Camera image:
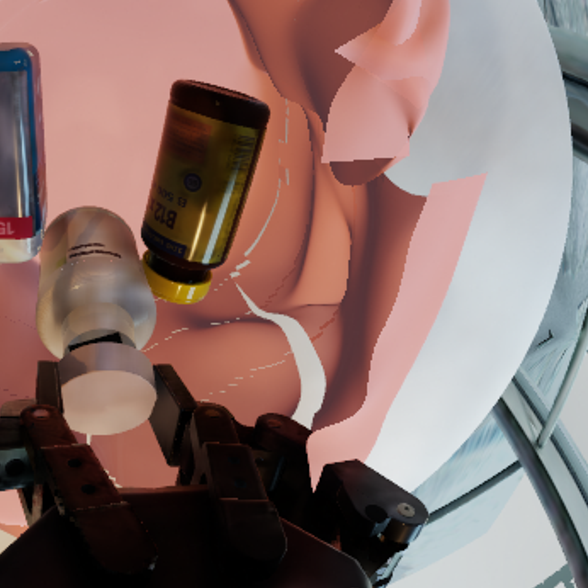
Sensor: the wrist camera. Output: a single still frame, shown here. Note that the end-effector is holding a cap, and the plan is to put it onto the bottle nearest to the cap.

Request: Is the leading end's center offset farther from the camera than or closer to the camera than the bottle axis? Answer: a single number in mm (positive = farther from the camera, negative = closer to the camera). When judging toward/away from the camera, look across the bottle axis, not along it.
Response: -1.9

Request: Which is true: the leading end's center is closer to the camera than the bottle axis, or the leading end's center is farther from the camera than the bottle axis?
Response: Closer

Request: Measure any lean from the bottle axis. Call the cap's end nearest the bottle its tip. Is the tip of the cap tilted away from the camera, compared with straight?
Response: No

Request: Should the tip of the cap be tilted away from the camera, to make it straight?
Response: Yes
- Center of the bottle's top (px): (100, 357)
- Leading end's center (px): (102, 378)
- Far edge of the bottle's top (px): (103, 384)
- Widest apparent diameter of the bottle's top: 75 px
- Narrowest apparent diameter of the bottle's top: 55 px
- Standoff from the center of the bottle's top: 13.9 mm
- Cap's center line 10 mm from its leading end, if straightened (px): (104, 398)
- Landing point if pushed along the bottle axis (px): (100, 354)
